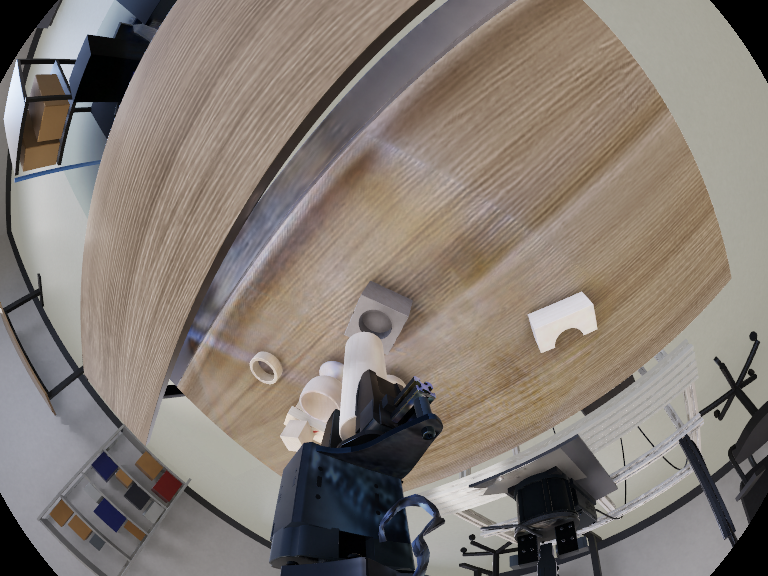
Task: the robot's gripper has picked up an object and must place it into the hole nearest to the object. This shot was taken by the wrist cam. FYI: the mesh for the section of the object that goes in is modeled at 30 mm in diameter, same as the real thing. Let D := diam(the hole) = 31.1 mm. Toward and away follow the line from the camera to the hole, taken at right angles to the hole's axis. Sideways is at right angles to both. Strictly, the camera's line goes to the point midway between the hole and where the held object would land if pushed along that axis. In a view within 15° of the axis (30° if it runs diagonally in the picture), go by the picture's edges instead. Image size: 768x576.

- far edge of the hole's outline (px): (369,338)
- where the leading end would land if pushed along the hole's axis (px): (374,325)

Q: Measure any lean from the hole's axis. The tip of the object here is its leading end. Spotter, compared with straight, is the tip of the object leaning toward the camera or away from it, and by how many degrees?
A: Away from the camera, 9°

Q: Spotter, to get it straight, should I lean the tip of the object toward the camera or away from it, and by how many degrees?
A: Toward the camera, 9°
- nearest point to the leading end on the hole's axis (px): (364,348)
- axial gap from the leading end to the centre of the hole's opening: 38.3 mm
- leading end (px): (364,348)
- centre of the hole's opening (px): (375,325)
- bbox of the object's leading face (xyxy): [345, 331, 382, 363]
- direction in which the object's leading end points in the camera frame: [-0.07, -0.33, 0.94]
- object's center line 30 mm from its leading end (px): (364,369)
